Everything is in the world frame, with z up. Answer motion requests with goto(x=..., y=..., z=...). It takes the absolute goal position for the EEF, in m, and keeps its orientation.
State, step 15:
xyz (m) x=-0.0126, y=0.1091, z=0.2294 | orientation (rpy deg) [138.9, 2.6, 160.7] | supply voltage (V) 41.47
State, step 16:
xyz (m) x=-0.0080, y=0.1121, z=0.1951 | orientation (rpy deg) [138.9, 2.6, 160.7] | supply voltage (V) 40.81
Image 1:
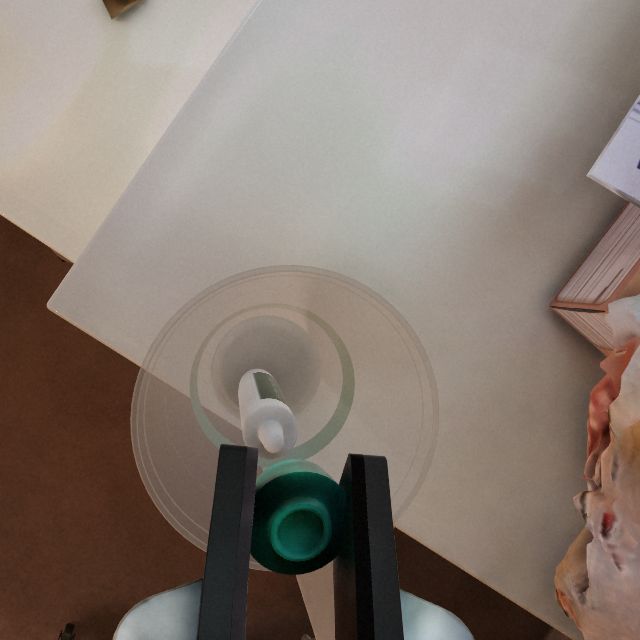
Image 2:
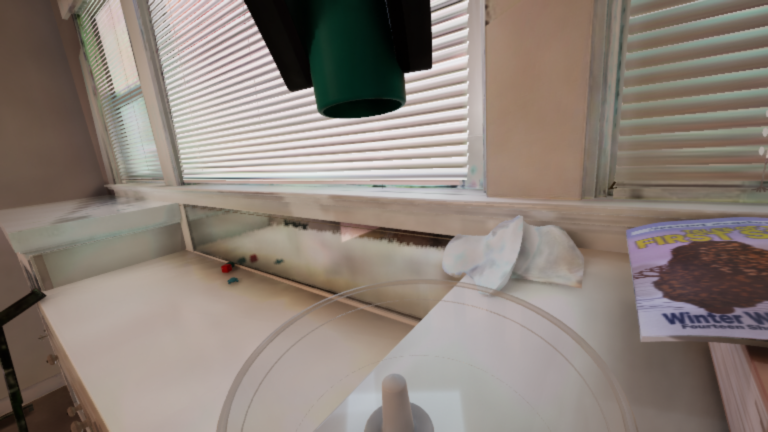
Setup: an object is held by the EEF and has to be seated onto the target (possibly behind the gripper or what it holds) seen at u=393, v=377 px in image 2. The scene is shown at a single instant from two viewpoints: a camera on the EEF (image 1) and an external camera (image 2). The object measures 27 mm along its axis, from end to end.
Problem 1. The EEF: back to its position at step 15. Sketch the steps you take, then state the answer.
Now at x=-0.0080, y=0.1121, z=0.1951
Move by x=-0.0046, y=-0.0030, z=0.0343
x: -0.0080 - 0.0046 = -0.0126
y: 0.1121 - 0.0030 = 0.1091
z: 0.1951 + 0.0343 = 0.2294
Answer: goto(x=-0.0126, y=0.1091, z=0.2294)
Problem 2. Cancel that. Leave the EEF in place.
goto(x=-0.0080, y=0.1121, z=0.1951)
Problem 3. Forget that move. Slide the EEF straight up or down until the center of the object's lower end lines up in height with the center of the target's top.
goto(x=-0.0080, y=0.1121, z=0.1327)
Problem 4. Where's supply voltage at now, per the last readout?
40.81 V
